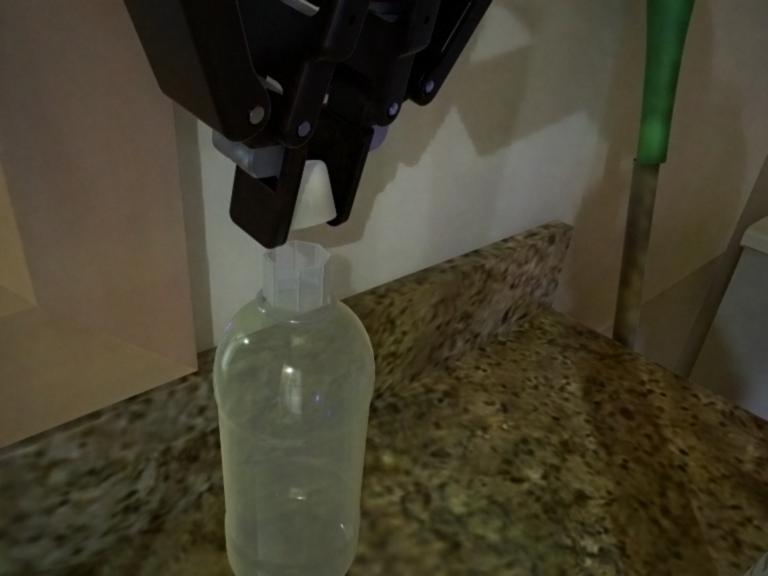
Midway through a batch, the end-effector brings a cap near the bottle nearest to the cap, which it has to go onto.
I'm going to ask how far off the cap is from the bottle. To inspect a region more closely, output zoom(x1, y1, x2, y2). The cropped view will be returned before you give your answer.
zoom(220, 150, 350, 280)
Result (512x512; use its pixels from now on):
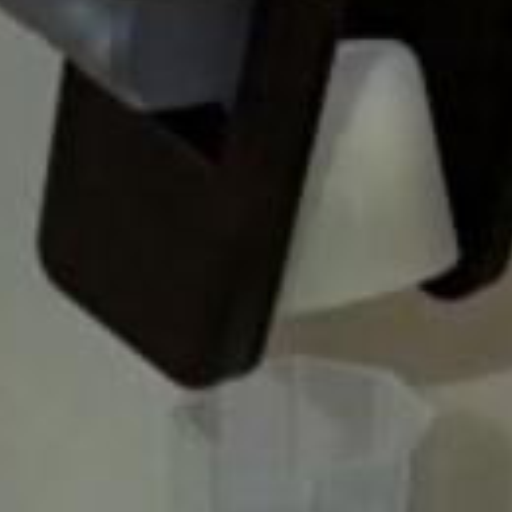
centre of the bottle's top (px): (304, 412)
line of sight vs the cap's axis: 81°
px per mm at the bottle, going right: 11.9
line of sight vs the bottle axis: 63°
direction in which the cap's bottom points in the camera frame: [0.16, 0.94, 0.29]
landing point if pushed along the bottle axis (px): (299, 367)
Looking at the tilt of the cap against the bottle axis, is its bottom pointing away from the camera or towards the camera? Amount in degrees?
towards, 15°
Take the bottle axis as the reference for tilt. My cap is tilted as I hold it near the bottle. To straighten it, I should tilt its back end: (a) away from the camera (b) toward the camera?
b
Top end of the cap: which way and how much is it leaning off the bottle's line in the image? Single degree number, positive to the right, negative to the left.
-12°
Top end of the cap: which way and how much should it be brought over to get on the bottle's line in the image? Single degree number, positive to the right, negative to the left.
12°
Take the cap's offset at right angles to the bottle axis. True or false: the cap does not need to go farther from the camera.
True
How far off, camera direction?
8.8 mm too far from the camera.
